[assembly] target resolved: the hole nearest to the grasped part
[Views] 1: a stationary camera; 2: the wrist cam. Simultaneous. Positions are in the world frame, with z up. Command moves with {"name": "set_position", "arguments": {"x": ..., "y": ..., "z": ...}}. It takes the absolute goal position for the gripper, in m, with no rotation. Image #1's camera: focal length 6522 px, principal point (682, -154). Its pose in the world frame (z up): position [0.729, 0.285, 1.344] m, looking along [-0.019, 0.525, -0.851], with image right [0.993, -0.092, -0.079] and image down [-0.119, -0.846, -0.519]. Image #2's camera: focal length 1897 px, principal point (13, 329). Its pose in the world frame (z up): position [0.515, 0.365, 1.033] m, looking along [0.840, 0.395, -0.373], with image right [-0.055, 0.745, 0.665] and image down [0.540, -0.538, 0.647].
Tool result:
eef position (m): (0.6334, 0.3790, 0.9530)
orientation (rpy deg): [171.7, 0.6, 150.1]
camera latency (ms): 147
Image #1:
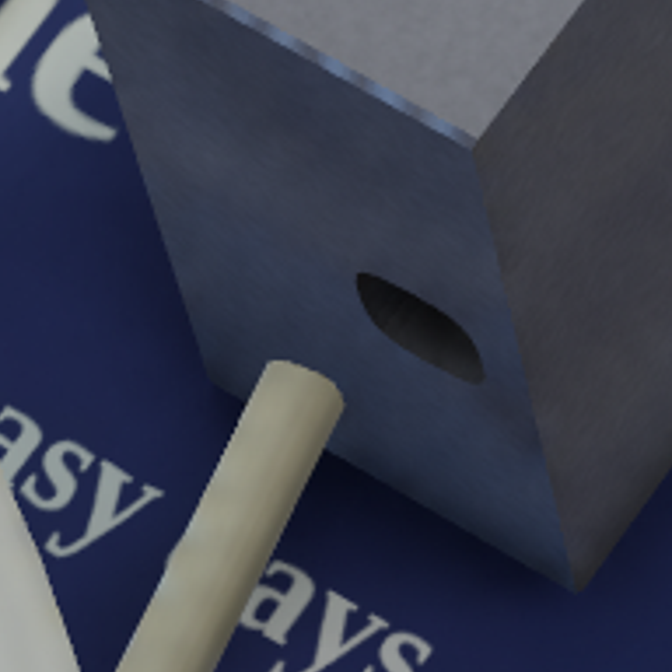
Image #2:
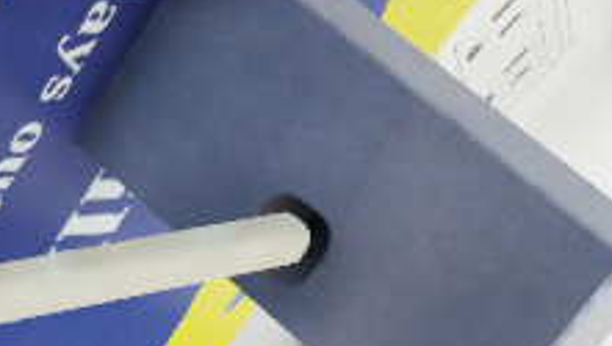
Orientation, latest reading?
[171.7, 0.6, 150.1]

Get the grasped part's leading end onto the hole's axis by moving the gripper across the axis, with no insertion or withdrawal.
{"name": "set_position", "arguments": {"x": 0.6357, "y": 0.3771, "z": 0.9502}}
